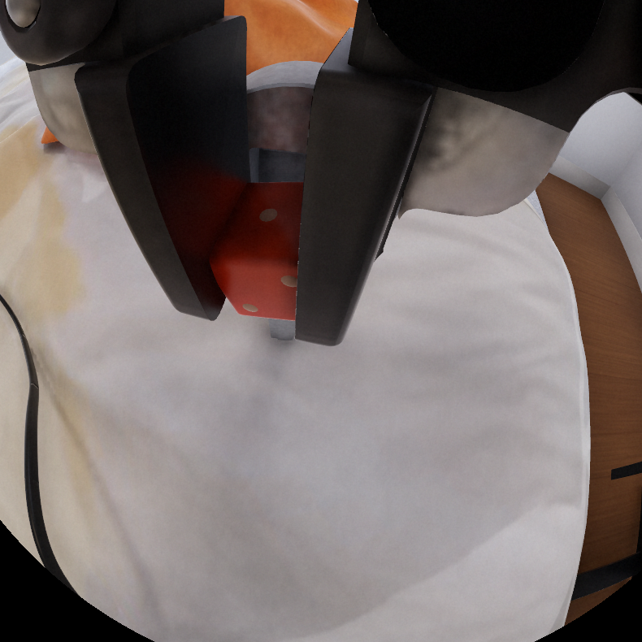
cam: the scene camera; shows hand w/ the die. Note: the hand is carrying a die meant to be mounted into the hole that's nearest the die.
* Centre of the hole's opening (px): [294, 192]
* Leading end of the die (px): [291, 215]
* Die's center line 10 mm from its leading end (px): [277, 261]
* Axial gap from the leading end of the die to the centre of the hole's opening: 6.4 mm
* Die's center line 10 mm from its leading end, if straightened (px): [284, 262]
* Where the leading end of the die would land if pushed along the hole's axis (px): [295, 191]
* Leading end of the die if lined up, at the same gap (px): [290, 216]
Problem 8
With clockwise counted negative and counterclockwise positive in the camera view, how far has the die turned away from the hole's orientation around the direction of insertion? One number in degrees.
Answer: +15°
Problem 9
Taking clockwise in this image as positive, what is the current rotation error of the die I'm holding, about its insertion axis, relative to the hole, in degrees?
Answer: -15°
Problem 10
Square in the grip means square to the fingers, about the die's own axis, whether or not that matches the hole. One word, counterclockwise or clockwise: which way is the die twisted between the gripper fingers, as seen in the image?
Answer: counterclockwise
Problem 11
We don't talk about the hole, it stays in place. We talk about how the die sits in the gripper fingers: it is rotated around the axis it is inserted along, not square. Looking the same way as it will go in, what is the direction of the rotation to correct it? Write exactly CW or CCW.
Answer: CW
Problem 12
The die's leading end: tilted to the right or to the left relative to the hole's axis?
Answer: Right
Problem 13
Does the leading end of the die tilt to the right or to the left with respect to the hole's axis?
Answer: Right
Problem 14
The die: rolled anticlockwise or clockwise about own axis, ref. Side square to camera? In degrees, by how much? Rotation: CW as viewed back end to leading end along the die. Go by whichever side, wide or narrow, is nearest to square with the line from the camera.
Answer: 23 degrees anticlockwise
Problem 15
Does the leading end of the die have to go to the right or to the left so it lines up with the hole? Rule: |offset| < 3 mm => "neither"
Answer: neither
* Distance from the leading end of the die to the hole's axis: 0.2 mm
